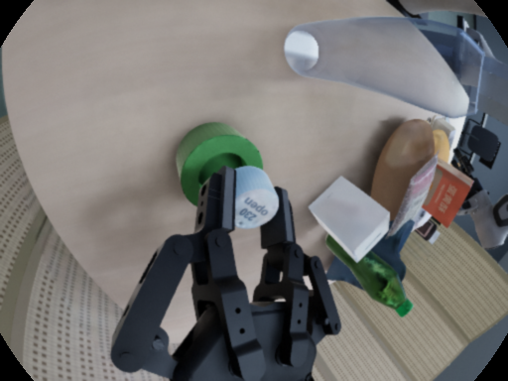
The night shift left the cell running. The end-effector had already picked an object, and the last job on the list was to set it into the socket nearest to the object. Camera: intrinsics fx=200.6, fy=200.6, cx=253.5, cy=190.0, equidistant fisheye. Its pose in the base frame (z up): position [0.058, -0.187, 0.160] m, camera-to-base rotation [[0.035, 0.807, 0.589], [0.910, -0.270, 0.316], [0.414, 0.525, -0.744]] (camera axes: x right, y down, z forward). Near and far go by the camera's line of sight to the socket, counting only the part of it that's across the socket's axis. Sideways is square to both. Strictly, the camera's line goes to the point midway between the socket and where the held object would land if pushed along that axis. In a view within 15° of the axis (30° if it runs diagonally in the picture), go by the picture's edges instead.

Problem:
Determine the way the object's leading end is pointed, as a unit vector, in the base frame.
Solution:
[-0.07, 0.16, -0.99]

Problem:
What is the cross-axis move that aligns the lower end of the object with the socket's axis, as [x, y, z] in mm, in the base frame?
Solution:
[1.6, -7.4, 0.0]

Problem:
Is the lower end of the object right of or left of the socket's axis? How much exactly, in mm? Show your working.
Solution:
Leading end at (244, 187), socket at (224, 176)
Gap along the axis ≈ 21.5 mm
Pushed straight in, it lands at (233, 172)
Its miss has a component of 10.1 px right
Scale that way ≈ 1.36 px/mm
Offset = 10.1 / 1.36 = 7.4 mm
So: 7.4 mm right

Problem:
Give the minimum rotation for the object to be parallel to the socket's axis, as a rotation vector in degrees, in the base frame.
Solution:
[-9, -4, 0]

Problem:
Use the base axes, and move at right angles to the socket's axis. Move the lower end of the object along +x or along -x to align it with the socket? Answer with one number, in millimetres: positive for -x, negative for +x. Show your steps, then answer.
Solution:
Move right ≈ -7.5 mm, along [-0.39, 0.92, 0.00]
Move farther from the camera ≈ -1.4 mm, along [0.92, 0.39, 0.00]
x: -7.5 × -0.39 + -1.4 × 0.92 = 1.6 mm
So: -1.6

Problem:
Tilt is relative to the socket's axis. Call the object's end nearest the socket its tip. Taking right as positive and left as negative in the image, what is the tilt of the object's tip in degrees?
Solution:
10°

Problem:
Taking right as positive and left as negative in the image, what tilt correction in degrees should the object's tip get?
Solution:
-10°
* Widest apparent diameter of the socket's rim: 52 px
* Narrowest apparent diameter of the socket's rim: 43 px
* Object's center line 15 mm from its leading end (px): (250, 202)
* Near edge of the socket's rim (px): (210, 157)
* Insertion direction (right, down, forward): [-0.41, -0.52, 0.74]
